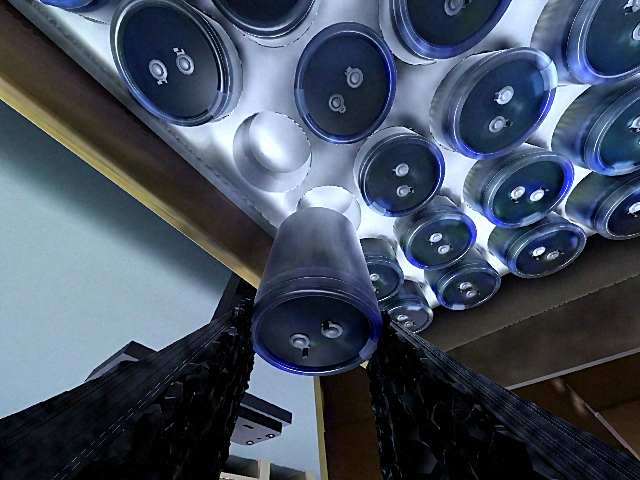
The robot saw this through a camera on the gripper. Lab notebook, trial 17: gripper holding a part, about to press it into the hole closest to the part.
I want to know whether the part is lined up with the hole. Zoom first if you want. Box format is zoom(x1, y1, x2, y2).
zoom(150, 90, 470, 410)
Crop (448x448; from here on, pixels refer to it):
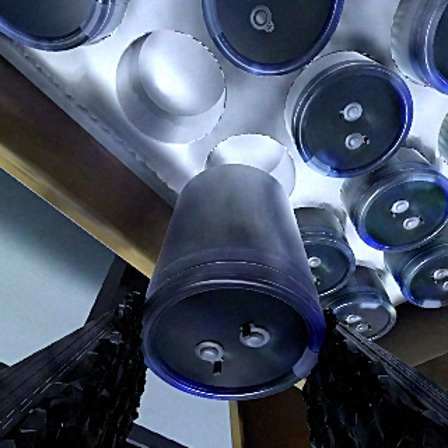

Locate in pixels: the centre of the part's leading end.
[234, 216]

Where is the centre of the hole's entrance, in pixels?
[249, 179]

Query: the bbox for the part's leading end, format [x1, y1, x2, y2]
[176, 162, 291, 261]

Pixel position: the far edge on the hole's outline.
[250, 217]

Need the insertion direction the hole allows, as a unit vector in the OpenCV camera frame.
[-0.01, -0.56, 0.83]

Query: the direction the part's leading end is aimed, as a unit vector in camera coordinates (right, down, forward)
[0.00, -0.51, 0.86]

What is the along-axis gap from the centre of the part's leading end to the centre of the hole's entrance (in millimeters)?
33 mm

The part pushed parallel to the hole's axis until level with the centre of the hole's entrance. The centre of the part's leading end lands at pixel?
[234, 170]

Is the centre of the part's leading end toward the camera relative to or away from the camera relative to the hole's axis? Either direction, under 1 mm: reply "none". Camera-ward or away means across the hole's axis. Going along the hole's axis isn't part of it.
toward

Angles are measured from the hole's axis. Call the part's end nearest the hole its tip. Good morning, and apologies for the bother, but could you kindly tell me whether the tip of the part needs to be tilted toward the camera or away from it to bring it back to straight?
Toward

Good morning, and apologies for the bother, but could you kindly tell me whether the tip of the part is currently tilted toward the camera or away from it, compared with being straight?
Away

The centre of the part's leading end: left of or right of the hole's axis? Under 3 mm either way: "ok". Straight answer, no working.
left

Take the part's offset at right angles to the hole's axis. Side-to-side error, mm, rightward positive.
-6 mm
